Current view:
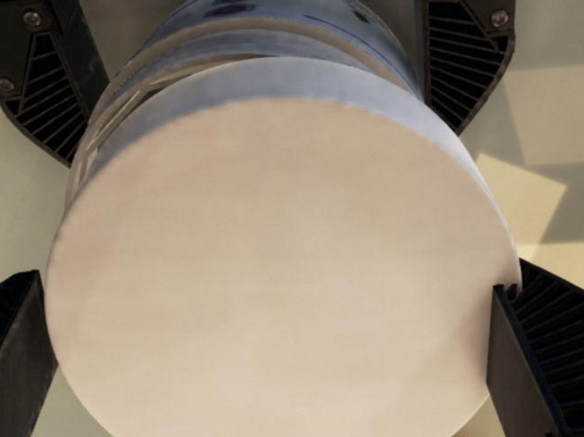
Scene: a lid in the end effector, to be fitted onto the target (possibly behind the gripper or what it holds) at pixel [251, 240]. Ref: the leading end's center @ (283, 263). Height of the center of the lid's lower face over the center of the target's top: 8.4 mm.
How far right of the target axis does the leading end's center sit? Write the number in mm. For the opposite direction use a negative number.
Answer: 9

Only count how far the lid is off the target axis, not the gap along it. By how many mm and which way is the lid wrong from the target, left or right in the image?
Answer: 9 mm right

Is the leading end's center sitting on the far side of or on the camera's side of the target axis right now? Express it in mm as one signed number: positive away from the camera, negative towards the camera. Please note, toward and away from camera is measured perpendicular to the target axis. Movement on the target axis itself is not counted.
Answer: 0

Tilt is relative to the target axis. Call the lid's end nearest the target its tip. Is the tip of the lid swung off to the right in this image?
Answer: No.

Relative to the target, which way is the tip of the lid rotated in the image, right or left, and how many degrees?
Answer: Left, 3.8 degrees

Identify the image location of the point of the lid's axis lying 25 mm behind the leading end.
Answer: (284, 321)

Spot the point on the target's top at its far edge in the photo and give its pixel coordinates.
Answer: (228, 387)

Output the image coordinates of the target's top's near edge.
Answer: (279, 55)

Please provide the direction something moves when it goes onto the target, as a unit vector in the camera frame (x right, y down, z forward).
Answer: [0.06, -0.48, 0.88]

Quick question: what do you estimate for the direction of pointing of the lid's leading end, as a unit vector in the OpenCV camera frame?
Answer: [-0.01, -0.48, 0.88]

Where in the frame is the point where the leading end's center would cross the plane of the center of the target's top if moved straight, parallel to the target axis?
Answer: (285, 247)
